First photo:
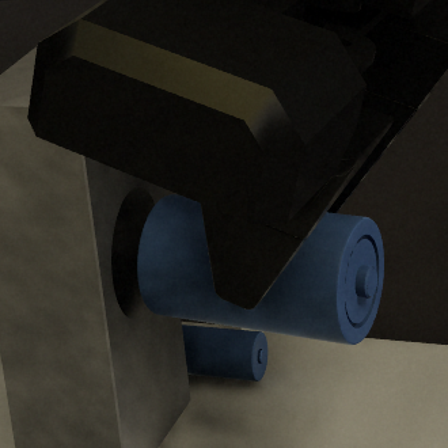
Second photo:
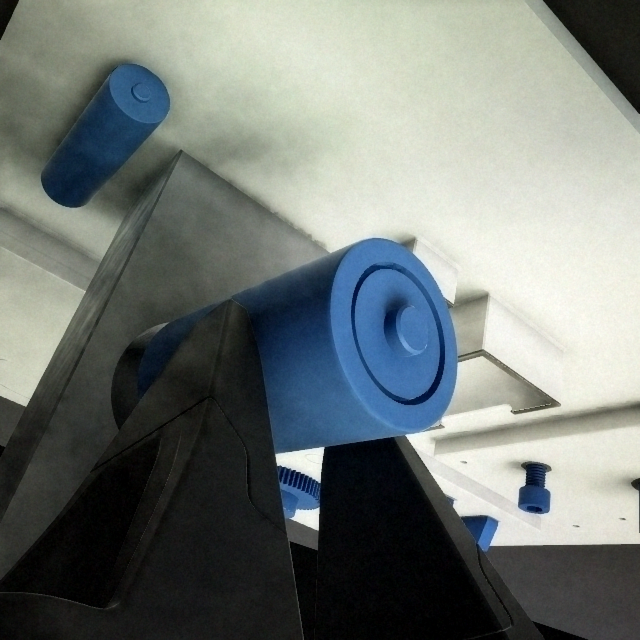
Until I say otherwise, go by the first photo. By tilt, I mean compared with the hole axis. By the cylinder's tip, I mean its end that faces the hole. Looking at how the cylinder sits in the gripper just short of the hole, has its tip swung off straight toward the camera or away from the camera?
Its tip has swung 6° away from the camera.
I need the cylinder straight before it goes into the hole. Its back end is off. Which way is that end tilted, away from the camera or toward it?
Toward the camera.
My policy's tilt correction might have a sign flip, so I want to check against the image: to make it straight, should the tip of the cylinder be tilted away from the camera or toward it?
The tip should be tilted toward the camera.
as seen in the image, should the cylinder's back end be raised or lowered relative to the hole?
it should be raised.
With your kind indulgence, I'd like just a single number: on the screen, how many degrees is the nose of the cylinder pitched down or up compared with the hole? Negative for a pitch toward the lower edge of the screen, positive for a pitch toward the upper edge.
+4°
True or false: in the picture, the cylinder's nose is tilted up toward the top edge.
True
